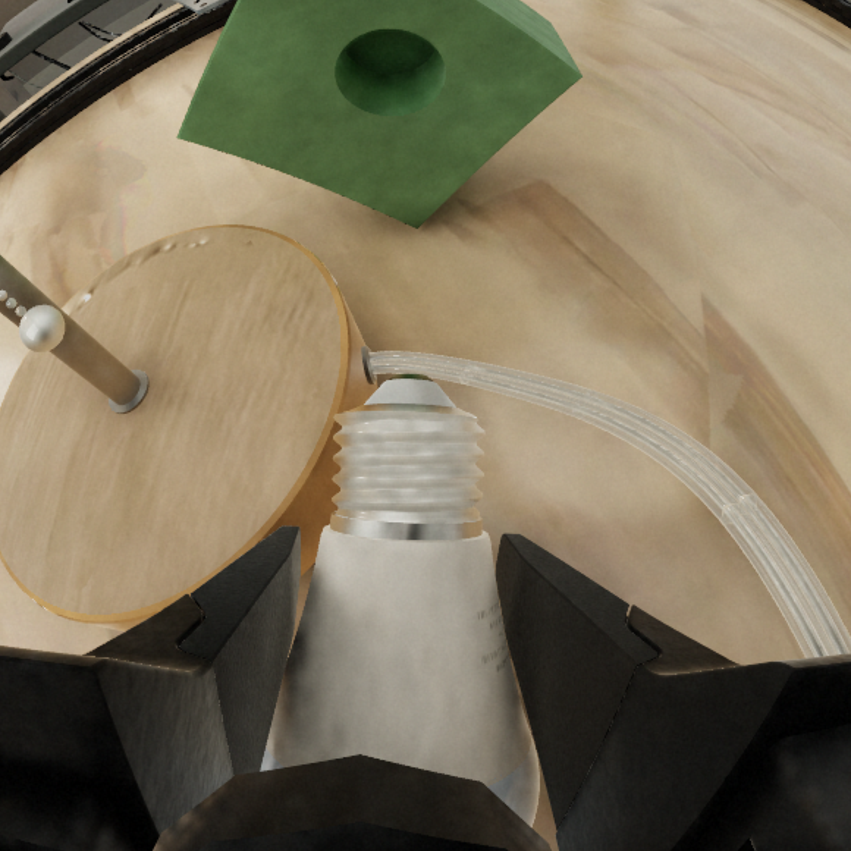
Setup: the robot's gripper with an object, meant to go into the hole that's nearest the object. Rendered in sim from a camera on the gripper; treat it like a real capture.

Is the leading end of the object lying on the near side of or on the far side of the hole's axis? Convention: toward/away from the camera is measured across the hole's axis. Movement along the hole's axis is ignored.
Far side
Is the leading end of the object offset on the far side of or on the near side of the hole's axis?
Far side
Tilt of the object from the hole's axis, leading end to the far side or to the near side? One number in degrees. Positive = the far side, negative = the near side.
-23
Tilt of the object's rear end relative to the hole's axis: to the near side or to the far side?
Far side
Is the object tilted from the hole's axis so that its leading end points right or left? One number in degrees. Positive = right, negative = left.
1
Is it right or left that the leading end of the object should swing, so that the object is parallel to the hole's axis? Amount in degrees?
1 deg left
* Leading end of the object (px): [410, 375]
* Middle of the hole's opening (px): [390, 74]
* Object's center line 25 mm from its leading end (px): [406, 516]
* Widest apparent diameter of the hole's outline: 111 px
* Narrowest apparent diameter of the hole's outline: 87 px
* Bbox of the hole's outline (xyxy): [334, 28, 445, 116]
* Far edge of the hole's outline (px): [392, 116]
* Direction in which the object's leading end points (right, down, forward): [0.03, -0.99, -0.16]
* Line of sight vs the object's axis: 81 deg
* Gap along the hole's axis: 108.3 mm
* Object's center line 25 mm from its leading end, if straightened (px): [411, 509]
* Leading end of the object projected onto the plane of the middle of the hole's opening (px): [401, 81]
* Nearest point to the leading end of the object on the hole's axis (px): [392, 367]
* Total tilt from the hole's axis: 23 deg
